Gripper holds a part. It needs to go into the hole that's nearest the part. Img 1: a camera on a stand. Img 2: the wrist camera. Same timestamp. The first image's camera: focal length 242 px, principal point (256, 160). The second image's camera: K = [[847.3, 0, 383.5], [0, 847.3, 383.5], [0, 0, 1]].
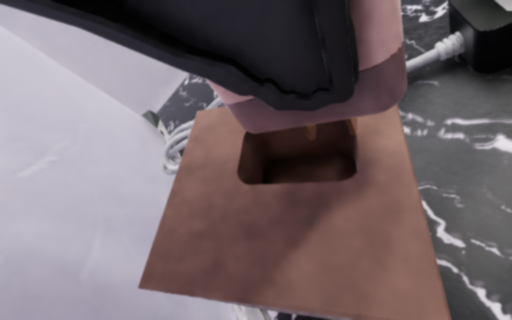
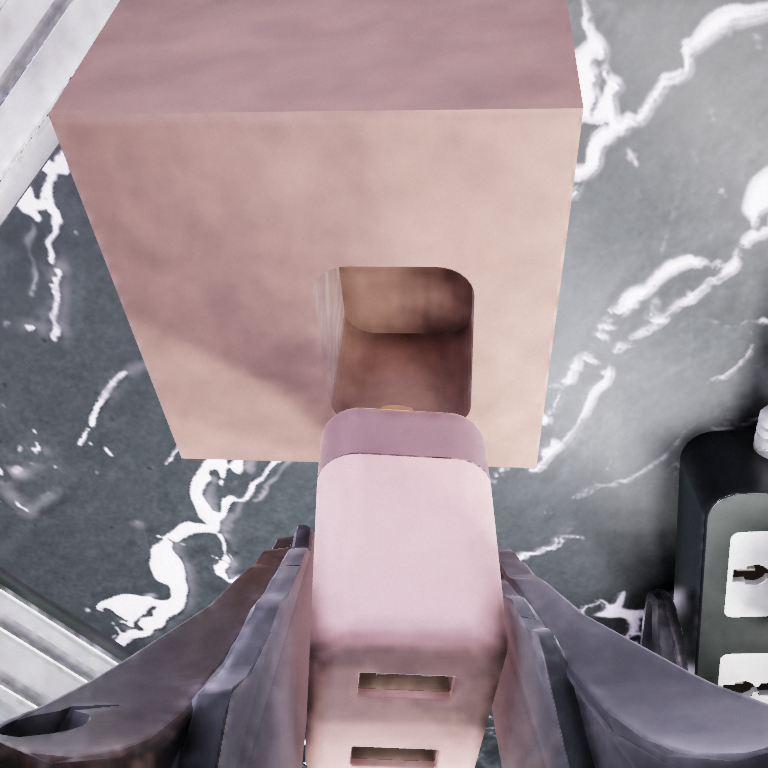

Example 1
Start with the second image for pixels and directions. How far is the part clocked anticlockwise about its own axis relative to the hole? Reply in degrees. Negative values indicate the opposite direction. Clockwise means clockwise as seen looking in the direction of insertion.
-7
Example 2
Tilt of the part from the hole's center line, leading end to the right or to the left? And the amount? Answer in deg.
left, 4°
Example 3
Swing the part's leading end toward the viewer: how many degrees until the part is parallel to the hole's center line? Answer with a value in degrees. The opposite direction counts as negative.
11
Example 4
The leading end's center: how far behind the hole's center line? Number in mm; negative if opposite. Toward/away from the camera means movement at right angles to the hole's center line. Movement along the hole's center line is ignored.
14.2
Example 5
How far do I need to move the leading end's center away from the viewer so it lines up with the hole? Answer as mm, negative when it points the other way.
-14.2
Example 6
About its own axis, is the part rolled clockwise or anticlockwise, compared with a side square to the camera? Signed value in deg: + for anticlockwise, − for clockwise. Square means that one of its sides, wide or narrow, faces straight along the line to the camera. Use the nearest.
-6
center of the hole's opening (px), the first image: (294, 148)
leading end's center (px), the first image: (333, 132)
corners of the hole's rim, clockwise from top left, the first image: (245, 125), (353, 110), (362, 179), (234, 185)
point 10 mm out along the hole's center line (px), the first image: (287, 131)
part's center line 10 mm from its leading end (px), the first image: (324, 109)
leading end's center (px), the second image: (393, 432)
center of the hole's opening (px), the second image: (396, 354)
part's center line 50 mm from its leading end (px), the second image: (398, 655)
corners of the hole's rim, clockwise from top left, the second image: (308, 266), (475, 267), (470, 427), (333, 424)
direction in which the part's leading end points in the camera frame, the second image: [0.00, -0.61, 0.79]
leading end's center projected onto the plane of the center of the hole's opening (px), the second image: (396, 403)
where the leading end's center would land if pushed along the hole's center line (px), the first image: (335, 146)
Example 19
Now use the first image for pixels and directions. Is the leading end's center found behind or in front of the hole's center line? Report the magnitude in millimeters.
in front, 3.5 mm
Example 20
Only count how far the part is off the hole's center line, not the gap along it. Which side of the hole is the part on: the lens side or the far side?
the lens side
